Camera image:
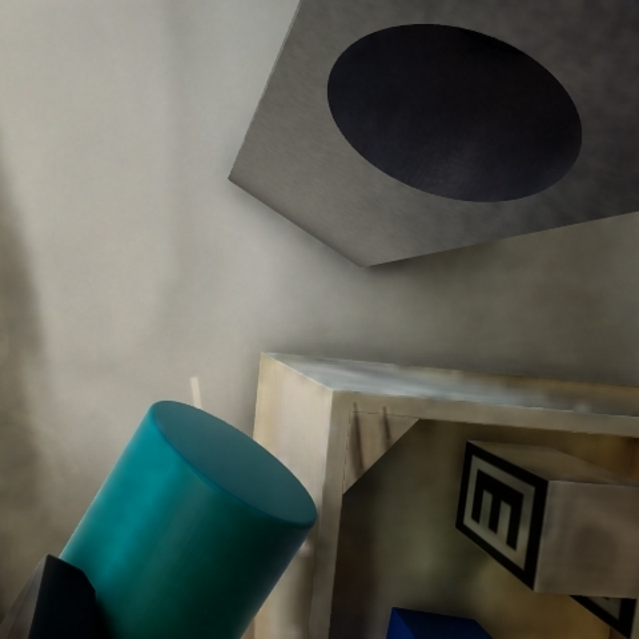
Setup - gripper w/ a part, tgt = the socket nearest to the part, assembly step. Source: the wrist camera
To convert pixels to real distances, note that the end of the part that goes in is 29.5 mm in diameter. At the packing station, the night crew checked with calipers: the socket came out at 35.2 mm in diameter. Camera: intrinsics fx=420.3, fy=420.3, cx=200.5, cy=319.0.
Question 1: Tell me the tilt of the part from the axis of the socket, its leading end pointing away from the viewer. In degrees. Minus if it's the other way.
-4

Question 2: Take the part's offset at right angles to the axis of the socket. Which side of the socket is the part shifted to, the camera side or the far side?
The far side, 2.6 mm.

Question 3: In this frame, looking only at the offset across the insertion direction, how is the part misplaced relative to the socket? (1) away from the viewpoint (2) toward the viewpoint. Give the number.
1
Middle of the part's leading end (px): (233, 453)
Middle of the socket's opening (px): (434, 129)
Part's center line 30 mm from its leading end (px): (135, 611)
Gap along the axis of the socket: 56.5 mm
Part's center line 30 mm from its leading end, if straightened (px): (128, 619)
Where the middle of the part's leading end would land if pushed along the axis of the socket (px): (432, 141)
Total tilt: 4°
